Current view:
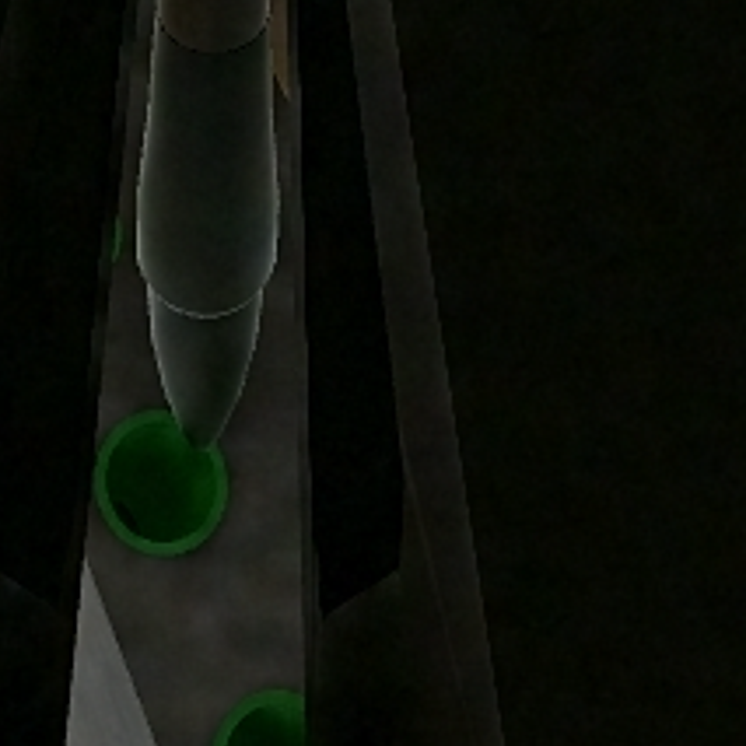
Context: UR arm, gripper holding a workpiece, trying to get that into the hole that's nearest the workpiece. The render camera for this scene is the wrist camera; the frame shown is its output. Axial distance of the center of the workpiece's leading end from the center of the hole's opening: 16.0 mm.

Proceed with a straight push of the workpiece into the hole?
Not yet. Swing the workpiece's rear end 16° to the right and 8° toward the bottom of the picture, pivoting on its leading end. Then slide it straight in.

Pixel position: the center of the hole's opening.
x=161, y=481

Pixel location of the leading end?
x=201, y=445

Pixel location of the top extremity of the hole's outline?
x=163, y=421

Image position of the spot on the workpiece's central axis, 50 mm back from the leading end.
x=208, y=183

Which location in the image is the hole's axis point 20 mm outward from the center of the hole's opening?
x=216, y=431

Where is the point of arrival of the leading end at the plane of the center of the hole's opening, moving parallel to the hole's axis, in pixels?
x=158, y=484

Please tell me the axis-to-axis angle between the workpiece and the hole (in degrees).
18°
